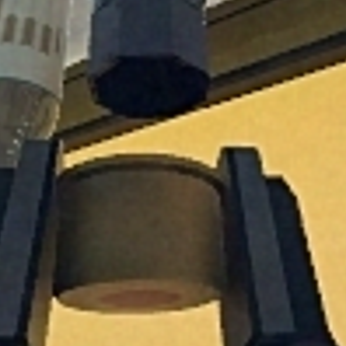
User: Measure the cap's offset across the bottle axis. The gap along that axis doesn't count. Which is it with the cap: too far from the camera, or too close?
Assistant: Too far from the camera, 4.2 mm.
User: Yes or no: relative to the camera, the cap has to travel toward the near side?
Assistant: Yes
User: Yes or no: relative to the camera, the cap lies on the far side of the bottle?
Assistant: Yes
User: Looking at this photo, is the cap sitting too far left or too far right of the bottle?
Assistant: It's sitting too far left.
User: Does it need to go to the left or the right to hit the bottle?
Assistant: right
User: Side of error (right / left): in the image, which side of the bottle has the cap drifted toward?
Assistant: Left
